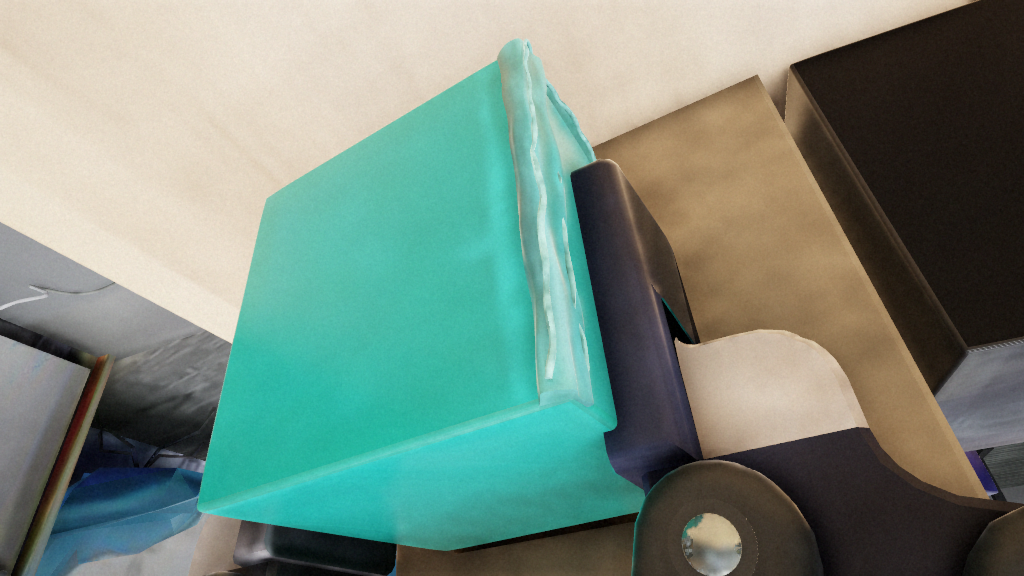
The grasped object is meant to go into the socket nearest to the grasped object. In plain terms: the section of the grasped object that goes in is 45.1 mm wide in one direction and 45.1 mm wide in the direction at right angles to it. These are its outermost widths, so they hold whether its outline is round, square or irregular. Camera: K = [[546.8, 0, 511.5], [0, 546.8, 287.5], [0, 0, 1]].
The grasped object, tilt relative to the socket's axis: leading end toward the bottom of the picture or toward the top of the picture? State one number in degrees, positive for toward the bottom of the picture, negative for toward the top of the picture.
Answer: 0

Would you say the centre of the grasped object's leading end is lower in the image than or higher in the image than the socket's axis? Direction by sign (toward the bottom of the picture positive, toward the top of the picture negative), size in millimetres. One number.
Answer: 2

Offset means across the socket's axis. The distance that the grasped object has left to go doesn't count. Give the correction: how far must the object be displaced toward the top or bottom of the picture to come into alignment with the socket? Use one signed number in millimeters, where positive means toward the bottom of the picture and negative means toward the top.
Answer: -2 mm

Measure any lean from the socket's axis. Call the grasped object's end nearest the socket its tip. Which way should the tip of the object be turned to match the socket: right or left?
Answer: Left

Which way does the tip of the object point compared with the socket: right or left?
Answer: Right
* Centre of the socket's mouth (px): (558, 394)
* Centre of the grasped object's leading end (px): (550, 385)
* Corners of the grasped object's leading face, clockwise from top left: (441, 316), (645, 233), (722, 495), (445, 552)
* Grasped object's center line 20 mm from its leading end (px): (486, 341)
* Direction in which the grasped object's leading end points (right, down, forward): [0.51, 0.45, 0.74]
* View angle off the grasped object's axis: 33°
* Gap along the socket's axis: 9 mm
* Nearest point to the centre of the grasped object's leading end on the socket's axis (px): (537, 378)
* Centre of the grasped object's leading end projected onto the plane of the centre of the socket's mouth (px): (570, 401)
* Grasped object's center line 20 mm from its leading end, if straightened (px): (492, 340)
